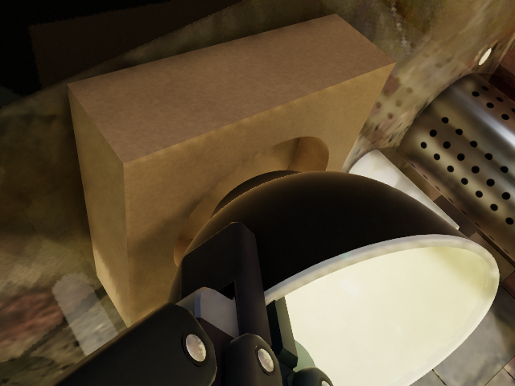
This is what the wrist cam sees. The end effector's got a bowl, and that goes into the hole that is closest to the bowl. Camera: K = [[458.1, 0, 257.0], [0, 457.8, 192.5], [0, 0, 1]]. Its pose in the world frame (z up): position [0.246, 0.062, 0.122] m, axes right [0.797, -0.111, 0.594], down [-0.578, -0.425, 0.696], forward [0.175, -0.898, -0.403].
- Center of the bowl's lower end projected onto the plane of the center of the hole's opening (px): [246, 193]

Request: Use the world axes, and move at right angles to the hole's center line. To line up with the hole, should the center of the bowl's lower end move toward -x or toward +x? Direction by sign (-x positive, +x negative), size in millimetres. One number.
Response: -2.2
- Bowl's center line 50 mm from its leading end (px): [317, 318]

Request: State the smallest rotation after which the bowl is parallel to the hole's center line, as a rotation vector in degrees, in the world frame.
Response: [17, 14, 0]

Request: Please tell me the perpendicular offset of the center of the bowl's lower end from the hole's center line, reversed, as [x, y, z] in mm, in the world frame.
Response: [2.2, -21.2, 0.0]
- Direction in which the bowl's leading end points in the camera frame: [-0.33, -0.65, 0.68]

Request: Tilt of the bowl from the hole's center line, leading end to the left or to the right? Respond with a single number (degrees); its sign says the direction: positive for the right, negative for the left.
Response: 10
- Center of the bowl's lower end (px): [267, 218]

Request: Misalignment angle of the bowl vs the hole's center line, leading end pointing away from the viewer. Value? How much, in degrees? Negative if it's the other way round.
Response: 19

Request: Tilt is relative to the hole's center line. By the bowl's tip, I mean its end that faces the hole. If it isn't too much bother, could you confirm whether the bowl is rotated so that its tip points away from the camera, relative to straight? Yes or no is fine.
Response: Yes
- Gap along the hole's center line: 14.9 mm
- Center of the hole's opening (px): [256, 209]

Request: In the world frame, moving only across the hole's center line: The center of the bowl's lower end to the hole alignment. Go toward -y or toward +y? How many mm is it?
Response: -y, 21.2 mm
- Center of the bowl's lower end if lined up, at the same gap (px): [275, 232]

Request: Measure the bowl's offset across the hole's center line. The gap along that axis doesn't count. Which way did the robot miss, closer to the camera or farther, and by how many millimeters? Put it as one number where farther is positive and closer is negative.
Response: -21.3 mm

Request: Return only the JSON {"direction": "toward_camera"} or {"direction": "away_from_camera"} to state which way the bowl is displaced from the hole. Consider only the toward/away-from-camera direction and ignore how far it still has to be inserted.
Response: {"direction": "toward_camera"}
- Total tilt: 22 degrees
